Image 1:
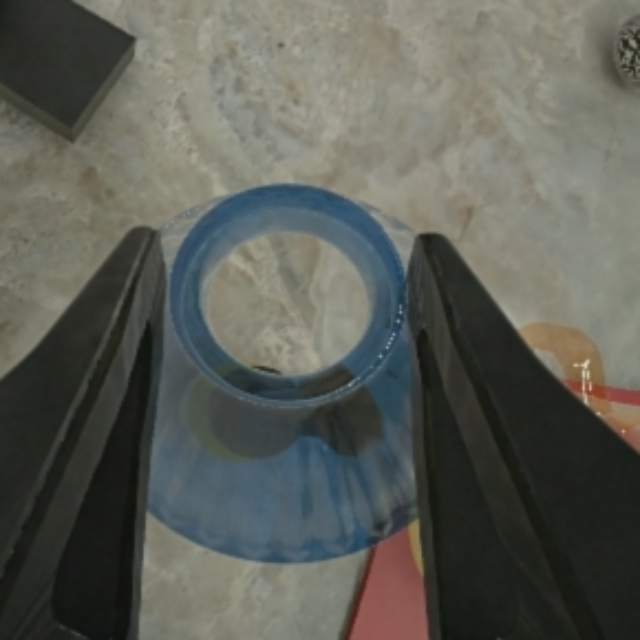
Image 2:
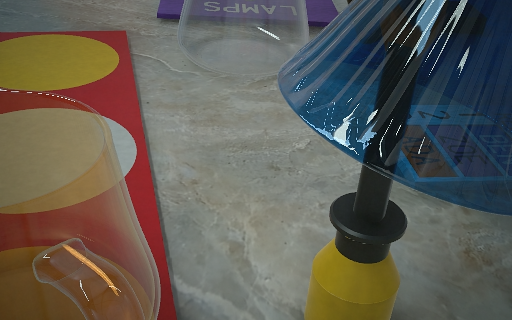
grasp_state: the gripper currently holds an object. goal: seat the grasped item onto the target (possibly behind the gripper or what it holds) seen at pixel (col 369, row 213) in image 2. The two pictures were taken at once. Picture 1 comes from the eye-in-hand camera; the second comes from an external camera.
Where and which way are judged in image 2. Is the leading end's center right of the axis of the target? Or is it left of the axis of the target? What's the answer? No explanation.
Right
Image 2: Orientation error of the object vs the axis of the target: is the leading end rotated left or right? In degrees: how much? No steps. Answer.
12° left
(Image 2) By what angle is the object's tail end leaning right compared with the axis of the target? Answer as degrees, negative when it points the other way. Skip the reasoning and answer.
+12
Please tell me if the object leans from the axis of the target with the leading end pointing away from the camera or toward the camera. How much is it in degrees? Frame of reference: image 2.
7° toward
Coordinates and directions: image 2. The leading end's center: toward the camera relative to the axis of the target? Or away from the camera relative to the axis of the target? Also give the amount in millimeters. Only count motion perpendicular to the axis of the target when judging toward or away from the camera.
5.7 mm toward
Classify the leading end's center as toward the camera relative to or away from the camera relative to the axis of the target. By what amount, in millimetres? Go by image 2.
5.7 mm toward
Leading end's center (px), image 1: (285, 369)
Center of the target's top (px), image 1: (257, 412)
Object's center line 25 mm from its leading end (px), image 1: (286, 353)
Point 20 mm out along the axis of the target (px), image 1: (272, 412)
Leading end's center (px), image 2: (417, 125)
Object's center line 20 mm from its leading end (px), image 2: (445, 69)
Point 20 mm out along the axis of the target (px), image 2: (378, 168)
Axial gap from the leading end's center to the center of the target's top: 42.4 mm
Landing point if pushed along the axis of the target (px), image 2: (391, 228)
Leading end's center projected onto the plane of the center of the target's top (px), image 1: (251, 377)
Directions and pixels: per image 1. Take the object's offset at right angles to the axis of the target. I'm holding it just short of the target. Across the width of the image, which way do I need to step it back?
To the right.
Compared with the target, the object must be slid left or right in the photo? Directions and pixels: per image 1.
Right
